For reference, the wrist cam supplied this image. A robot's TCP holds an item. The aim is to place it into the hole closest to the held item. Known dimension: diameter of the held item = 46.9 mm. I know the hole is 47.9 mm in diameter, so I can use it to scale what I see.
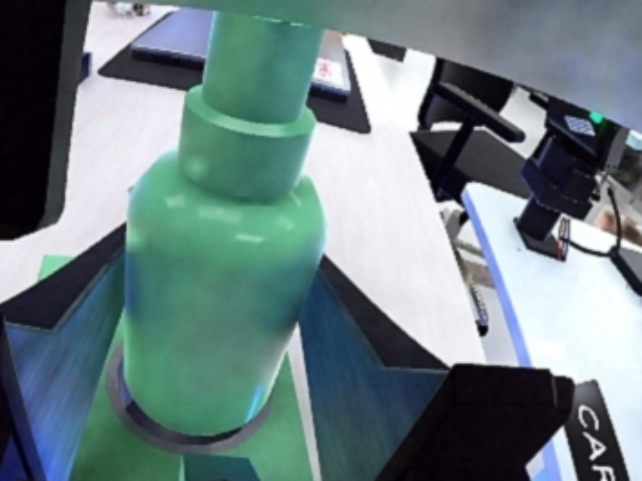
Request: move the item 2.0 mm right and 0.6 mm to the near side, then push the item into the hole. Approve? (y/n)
No. That move goes the wrong way. Shift the item 2.0 mm left and 0.6 mm to the near side. Then push it straight in.
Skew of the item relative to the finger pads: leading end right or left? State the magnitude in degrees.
left, 1°
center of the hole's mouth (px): [190, 379]
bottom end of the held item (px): [197, 374]
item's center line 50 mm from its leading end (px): [220, 256]
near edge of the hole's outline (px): [178, 444]
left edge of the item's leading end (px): [127, 361]
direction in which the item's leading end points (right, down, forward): [-0.19, 0.70, 0.69]
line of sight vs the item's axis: 37°
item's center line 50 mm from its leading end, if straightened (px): [220, 257]
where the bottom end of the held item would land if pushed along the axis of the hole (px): [196, 379]
